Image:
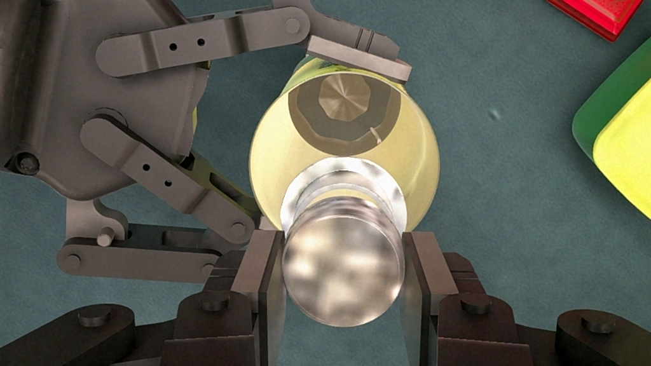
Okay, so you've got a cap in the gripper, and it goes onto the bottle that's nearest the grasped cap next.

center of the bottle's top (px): [343, 232]
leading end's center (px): [343, 253]
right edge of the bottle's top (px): [396, 231]
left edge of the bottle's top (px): [291, 233]
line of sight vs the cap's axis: 17.7°
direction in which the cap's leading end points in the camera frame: [0.03, -0.21, 0.98]
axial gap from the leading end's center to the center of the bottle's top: 4 mm
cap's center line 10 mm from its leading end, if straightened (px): [343, 270]
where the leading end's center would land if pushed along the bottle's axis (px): [343, 247]
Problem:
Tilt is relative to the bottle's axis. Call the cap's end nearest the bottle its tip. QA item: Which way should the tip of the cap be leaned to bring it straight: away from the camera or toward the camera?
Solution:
The tip should be leaned 4.4° toward the camera.
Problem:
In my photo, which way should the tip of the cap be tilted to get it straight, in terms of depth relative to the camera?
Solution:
Toward the camera
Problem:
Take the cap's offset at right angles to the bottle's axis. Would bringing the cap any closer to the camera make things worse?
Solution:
No
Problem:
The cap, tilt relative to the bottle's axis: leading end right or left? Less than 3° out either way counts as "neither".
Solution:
neither
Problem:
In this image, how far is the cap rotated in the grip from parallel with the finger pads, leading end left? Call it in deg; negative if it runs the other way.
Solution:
-0.5
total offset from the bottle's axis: 4 mm
